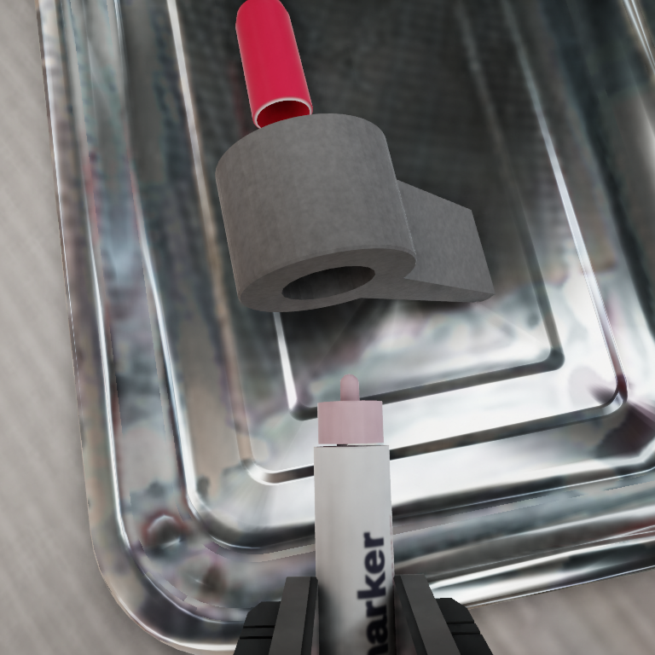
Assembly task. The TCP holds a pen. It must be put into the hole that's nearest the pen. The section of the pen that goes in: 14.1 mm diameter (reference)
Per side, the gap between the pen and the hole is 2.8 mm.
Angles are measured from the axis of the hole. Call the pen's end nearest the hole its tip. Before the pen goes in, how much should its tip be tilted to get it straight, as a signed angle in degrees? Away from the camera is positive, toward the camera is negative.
+2°
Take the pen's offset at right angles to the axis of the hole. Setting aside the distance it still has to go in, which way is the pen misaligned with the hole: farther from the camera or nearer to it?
Farther
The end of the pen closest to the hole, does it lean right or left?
It leans right.
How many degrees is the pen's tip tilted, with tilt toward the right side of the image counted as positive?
11°
